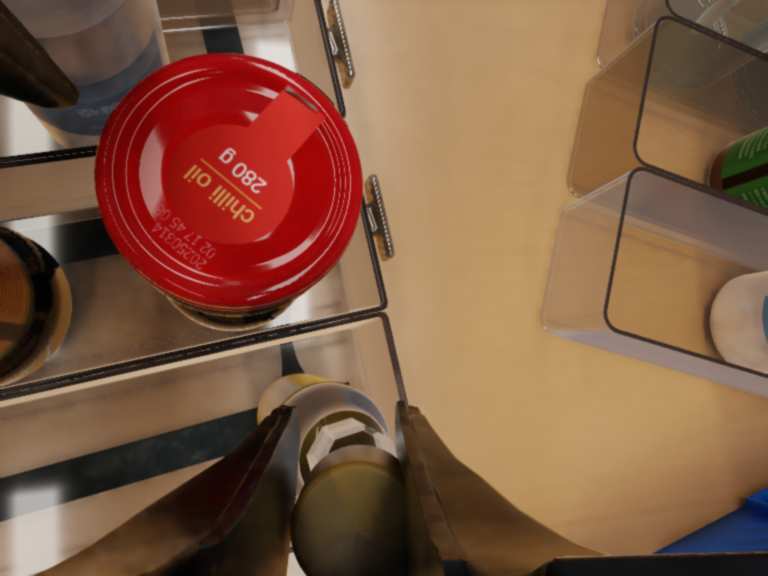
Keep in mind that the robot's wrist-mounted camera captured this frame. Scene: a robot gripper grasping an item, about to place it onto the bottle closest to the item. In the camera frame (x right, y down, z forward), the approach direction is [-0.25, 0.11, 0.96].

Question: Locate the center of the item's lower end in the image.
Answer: (359, 503)

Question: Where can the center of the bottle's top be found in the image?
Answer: (358, 469)

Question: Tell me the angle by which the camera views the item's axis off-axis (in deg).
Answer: 16 degrees

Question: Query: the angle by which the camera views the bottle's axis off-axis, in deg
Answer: 16 degrees

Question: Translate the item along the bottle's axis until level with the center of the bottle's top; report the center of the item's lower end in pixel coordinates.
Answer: (356, 499)

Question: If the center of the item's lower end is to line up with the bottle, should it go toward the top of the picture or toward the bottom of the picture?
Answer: up

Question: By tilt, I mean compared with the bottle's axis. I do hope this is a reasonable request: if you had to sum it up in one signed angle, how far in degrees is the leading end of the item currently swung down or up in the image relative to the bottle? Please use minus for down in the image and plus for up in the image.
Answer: +2°

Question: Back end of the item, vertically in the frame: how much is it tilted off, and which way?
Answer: 2°, down

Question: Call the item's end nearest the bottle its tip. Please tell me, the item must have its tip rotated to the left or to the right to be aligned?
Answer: To the left.

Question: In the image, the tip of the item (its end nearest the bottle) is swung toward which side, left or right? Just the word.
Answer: right
